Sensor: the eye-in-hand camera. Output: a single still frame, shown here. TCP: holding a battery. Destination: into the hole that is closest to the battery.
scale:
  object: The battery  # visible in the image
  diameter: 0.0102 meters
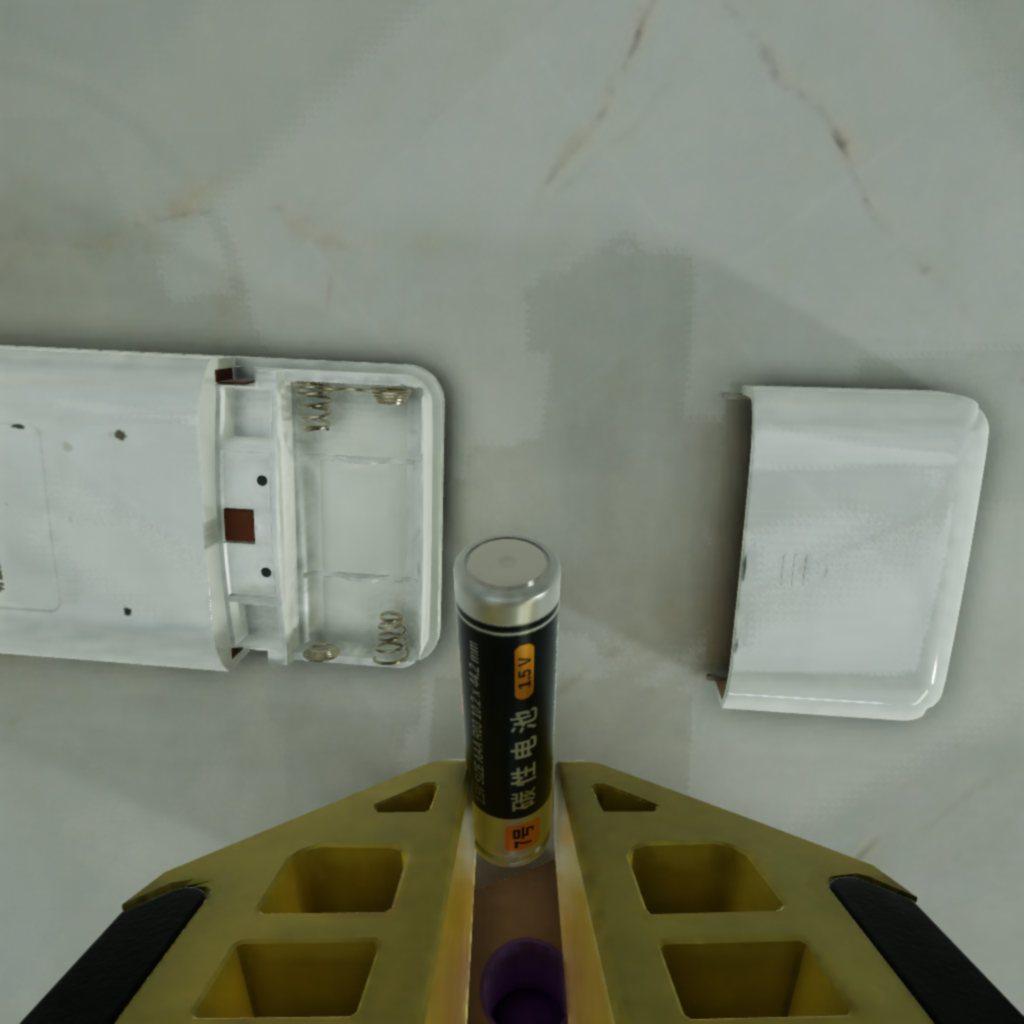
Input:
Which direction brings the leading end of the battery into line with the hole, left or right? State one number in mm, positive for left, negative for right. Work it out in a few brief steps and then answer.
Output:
Leading end at (510, 836), hole at (527, 987)
Gap along the axis ≈ 24.6 mm
Pushed straight in, it lands at (513, 931)
Its miss has a component of 13.7 px left
Scale that way ≈ 6.98 px/mm
Offset = 13.7 / 6.98 = 2.0 mm
Answer: -2.0
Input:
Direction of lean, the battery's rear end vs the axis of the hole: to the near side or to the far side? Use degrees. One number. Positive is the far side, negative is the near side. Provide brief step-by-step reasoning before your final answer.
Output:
Leading end at (510, 836)
30 mm back along its center line: (508, 671)
If it were straight, that would be at (506, 674)
The difference has a component of 3.5 px to the far side
At about 7.14 px/mm, that's 3.5 / 7.14 = 0.5 mm
Its rear end leans asin(0.5 / 30) = 1° that way, so its leading end points to the near side
Answer: 1
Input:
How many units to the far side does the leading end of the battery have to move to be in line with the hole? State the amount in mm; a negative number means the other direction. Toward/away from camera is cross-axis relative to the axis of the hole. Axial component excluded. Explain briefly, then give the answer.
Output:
Leading end at (510, 836), hole at (527, 987)
Gap along the axis ≈ 24.6 mm
Pushed straight in, it lands at (513, 931)
Its miss has a component of 57.0 px to the far side
Scale that way ≈ 7.48 px/mm
Offset = 57.0 / 7.48 = 7.6 mm
Answer: -7.6
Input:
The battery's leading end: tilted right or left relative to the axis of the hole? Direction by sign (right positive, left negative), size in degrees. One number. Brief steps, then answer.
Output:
Leading end at (510, 836)
30 mm back along its center line: (508, 671)
If it were straight, that would be at (506, 674)
The difference has a component of 2.4 px right
At about 9.5 px/mm, that's 2.4 / 9.5 = 0.3 mm
Its rear end leans asin(0.3 / 30) = 1° that way, so its leading end points left
Answer: -1
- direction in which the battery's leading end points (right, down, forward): [0.01, 0.83, 0.56]
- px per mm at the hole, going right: 7.2
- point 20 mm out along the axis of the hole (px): (527, 915)
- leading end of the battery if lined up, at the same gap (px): (527, 895)
